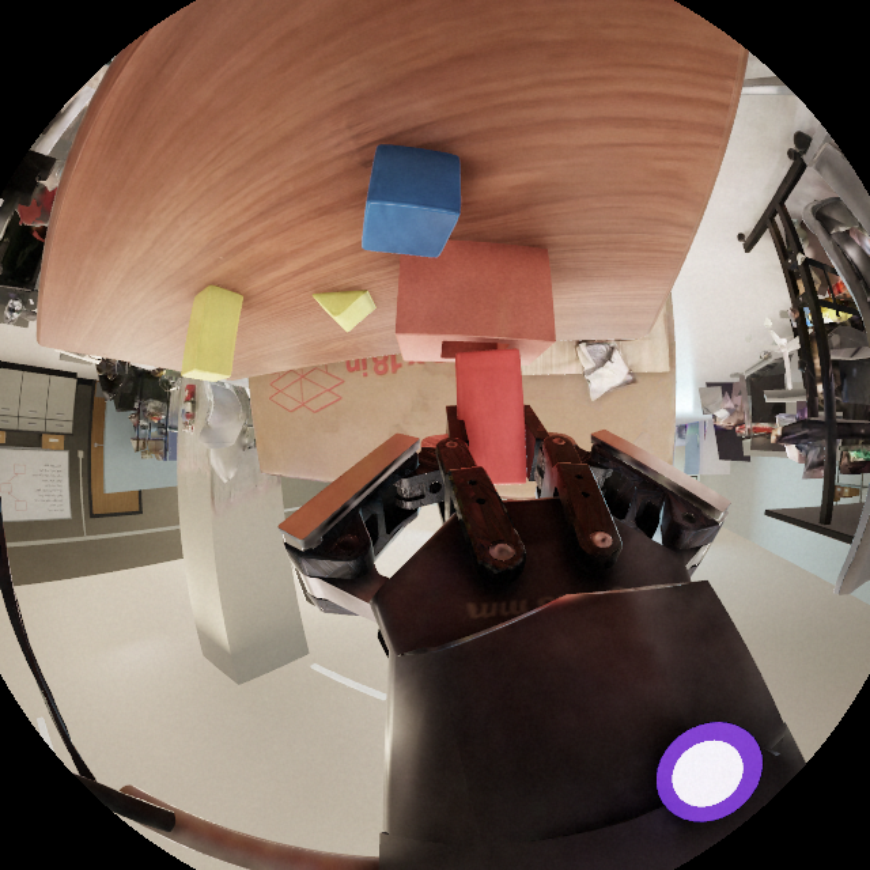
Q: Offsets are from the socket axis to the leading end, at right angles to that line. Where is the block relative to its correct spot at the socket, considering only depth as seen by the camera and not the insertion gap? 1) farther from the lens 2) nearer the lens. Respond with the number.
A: 2
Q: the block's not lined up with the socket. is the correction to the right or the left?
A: to the left
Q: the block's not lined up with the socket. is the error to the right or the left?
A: to the right
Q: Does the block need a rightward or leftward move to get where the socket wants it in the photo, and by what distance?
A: Leftward, 8.2 mm
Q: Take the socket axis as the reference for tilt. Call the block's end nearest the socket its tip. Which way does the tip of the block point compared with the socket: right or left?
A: Left
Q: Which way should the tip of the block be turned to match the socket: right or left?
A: Right
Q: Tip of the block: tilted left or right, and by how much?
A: Left by 3°
